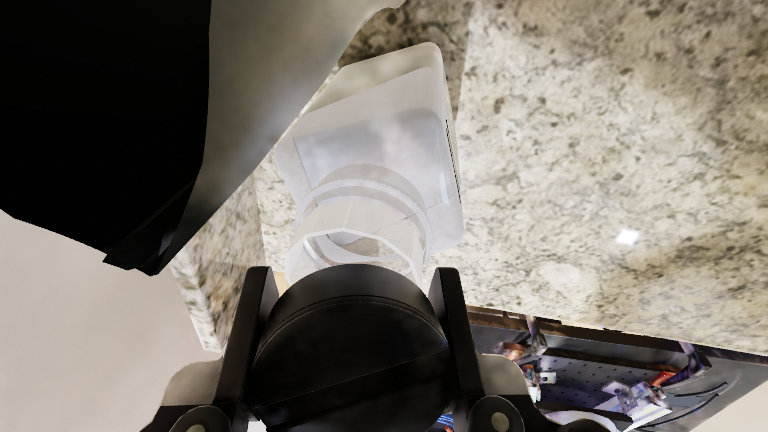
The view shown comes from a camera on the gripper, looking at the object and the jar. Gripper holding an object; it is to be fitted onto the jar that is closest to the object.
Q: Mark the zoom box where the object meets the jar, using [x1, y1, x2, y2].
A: [200, 110, 520, 430]
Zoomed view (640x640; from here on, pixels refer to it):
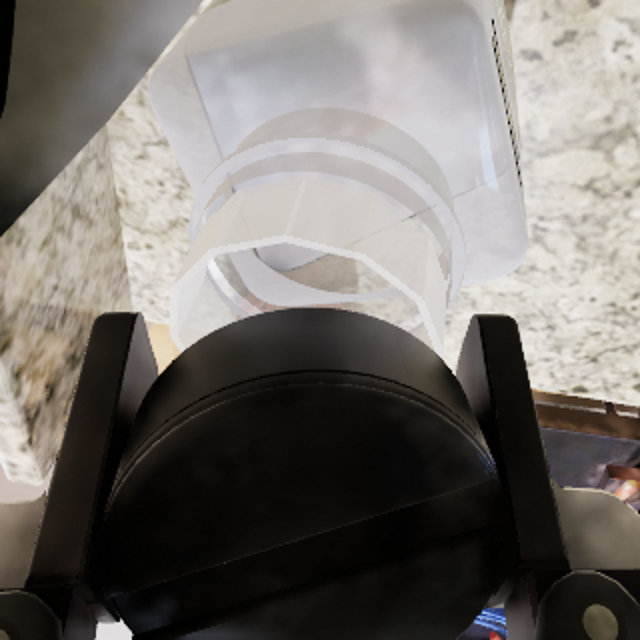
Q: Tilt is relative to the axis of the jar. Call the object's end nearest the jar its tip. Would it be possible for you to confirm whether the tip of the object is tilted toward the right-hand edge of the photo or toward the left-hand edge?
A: It is tilted toward the left-hand edge.
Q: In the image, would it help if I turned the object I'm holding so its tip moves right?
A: Yes
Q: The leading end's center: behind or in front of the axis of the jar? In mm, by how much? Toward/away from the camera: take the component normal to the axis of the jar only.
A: behind, 6.1 mm
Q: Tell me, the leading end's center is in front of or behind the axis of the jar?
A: behind
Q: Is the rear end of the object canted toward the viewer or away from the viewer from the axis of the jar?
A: toward
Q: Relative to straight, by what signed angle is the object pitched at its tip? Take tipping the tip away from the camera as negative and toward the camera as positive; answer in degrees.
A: -20°
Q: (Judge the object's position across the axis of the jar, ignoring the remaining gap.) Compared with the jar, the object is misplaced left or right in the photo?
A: Right
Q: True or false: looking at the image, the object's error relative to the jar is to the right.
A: True
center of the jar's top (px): [302, 343]
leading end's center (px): [306, 455]
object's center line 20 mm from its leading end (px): [311, 562]
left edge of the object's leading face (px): [130, 435]
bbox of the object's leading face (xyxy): [130, 303, 472, 582]
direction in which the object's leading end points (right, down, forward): [-0.11, -0.35, 0.93]
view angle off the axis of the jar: 50°
